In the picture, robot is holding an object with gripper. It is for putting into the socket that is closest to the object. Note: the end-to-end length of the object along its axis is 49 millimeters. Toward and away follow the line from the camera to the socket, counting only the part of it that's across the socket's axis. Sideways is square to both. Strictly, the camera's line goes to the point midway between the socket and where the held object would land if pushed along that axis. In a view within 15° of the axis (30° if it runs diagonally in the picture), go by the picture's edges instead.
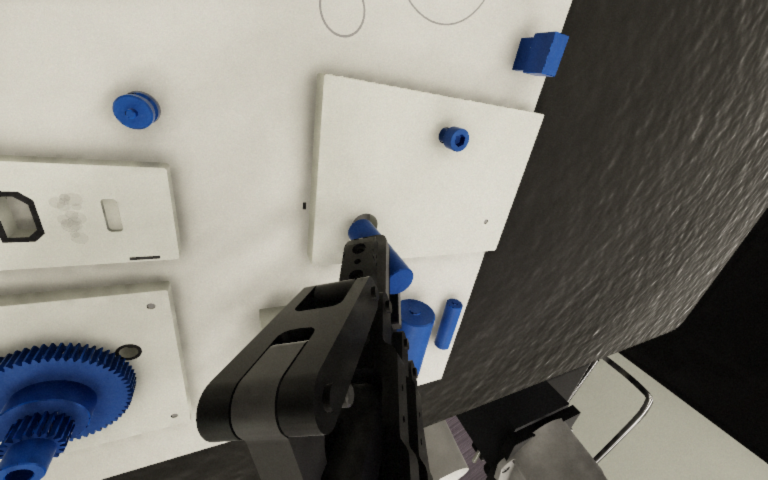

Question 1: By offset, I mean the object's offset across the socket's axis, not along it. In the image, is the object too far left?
Yes
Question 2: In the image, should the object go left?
No
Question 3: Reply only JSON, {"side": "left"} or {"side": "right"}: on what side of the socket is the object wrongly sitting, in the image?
{"side": "left"}
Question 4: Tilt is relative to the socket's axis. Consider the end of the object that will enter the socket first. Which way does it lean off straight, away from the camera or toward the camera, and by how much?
Toward the camera, 7°
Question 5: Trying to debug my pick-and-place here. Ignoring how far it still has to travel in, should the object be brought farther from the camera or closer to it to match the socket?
Farther
